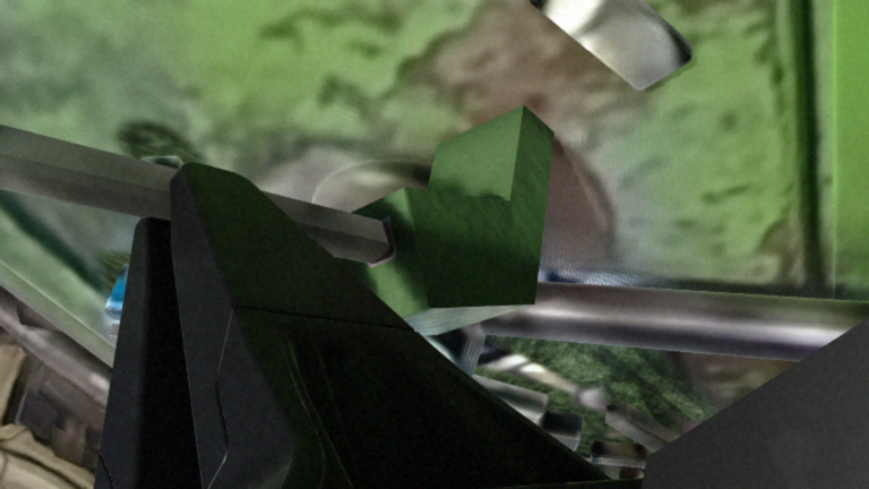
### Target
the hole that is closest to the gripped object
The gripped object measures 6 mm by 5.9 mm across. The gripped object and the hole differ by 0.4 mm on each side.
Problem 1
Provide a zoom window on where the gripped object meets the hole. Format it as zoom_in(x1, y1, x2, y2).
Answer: zoom_in(270, 140, 430, 300)
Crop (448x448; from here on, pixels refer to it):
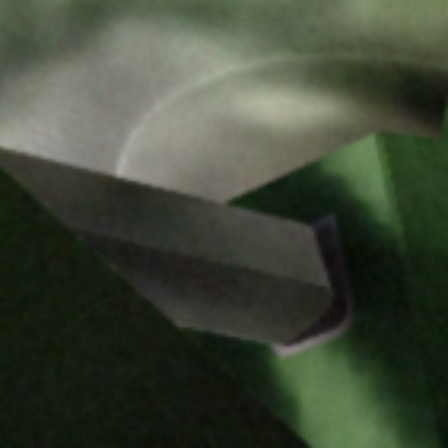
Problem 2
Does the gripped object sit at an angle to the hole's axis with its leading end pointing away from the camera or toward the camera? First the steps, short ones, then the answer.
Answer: Leading end at (302, 291)
10 mm back along its center line: (181, 264)
If it were straight, that would be at (188, 285)
The difference has a component of 9.4 px away from the camera
At about 11.55 px/mm, that's 9.4 / 11.55 = 0.8 mm
Its rear end leans asin(0.8 / 10) = 5° that way, so its leading end points toward the camera
Answer: toward
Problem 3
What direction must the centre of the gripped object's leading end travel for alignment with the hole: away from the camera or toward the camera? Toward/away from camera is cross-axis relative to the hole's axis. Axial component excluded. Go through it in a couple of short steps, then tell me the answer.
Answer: Leading end at (302, 291), hole at (302, 288)
Gap along the axis ≈ 1.9 mm
Pushed straight in, it lands at (322, 292)
Its miss has a component of 20.1 px toward the camera
Scale that way ≈ 11.36 px/mm
Offset = 20.1 / 11.36 = 1.8 mm
Answer: away
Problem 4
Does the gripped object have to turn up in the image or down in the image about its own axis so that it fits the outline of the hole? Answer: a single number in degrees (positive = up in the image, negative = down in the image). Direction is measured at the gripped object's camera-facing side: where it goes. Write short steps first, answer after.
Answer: Across its leading end, its midline runs from (290, 252) to (313, 330)
Matched to the hole, that would run from (298, 248) to (306, 335)
So it's rolled about 14° up in the image
Answer: -14
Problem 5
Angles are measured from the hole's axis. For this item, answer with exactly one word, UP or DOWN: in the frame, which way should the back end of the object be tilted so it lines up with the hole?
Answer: DOWN
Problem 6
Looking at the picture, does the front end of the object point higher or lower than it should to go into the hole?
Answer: lower
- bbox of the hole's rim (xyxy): [257, 223, 350, 352]
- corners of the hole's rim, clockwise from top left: (257, 255), (329, 223), (350, 322), (276, 352)
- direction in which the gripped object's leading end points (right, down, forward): [0.68, 0.16, 0.71]
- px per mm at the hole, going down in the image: 15.4
